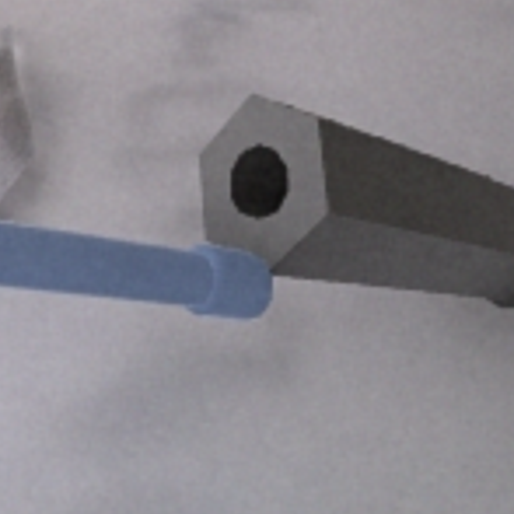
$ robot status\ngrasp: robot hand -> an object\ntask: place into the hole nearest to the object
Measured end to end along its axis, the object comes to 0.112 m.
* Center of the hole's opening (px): (259, 181)
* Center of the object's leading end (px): (251, 287)
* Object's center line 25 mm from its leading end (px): (45, 254)
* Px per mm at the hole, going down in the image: 9.7

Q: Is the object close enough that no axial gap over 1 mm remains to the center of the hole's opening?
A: Yes
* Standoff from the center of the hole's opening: 0.9 mm
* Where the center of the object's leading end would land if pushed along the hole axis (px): (257, 287)

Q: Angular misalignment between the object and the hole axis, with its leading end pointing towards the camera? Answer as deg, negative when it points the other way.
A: 4.8
